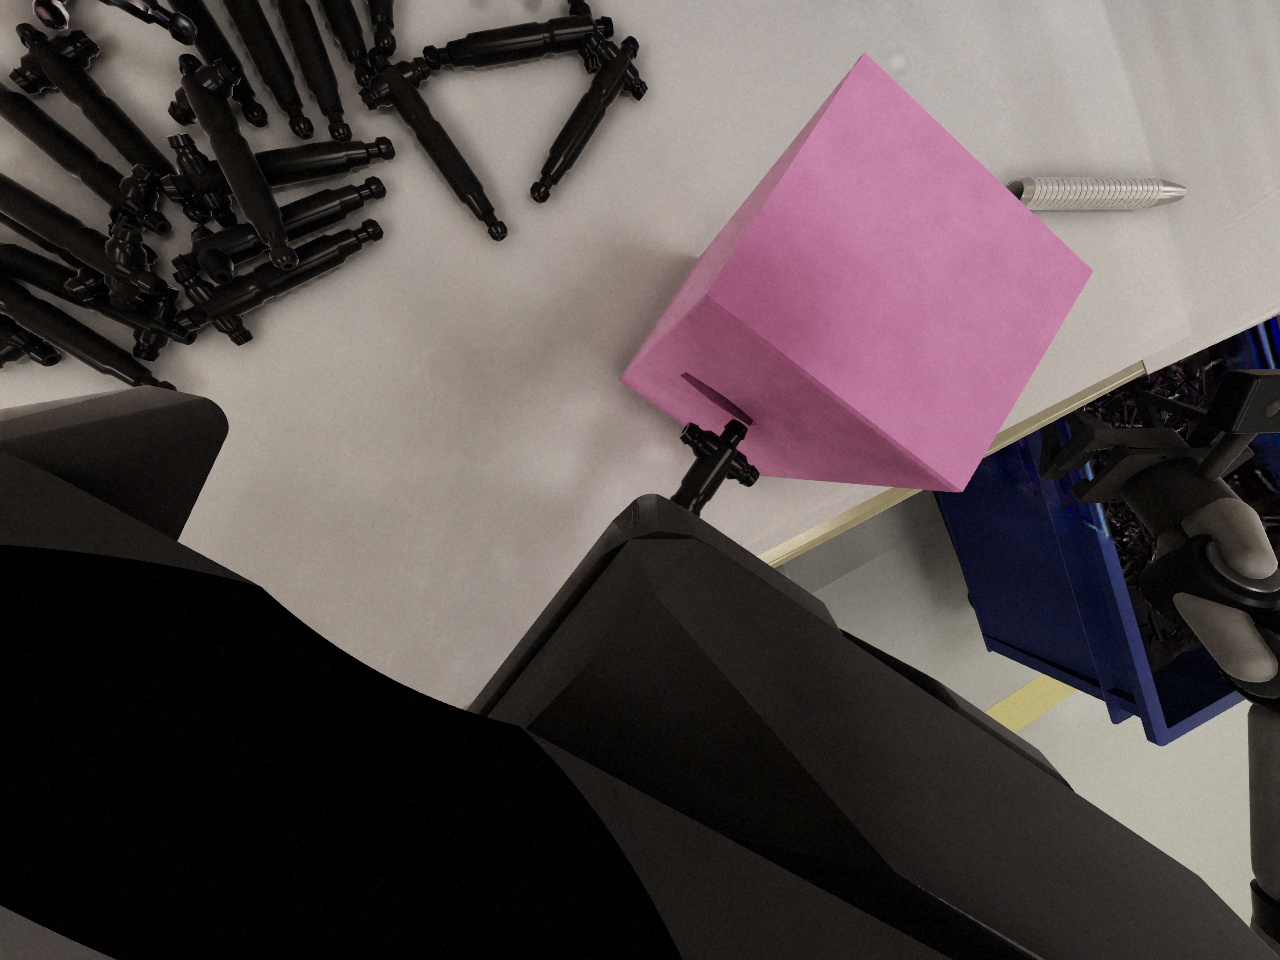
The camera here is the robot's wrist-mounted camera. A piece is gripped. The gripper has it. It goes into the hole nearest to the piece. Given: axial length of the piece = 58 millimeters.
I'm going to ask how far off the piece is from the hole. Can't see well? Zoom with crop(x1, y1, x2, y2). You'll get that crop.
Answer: crop(620, 300, 870, 550)
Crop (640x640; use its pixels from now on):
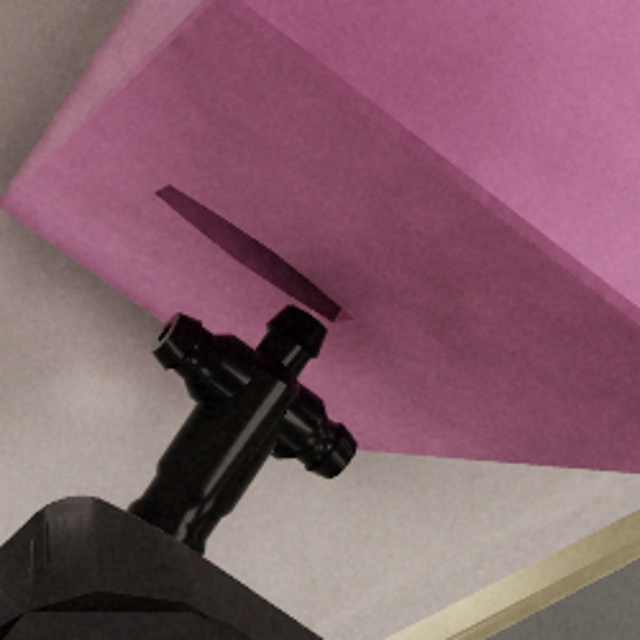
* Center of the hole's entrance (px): [254, 256]
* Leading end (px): [306, 318]
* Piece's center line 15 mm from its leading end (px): [217, 451]
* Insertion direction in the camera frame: [0.54, -0.84, 0.07]
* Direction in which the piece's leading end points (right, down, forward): [0.56, -0.83, 0.04]
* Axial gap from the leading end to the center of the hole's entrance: 0.0030 m
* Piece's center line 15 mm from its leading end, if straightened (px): [220, 453]
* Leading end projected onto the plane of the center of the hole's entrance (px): [323, 292]
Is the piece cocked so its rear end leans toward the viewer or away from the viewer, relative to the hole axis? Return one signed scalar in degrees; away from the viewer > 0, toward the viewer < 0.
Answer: +2
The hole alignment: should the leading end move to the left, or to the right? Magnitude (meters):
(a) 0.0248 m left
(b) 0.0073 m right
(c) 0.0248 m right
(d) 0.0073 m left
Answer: d
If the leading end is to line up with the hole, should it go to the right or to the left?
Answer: Left
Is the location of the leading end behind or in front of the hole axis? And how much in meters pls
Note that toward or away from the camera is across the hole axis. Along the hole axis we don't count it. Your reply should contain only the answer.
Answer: 0.0018 m in front
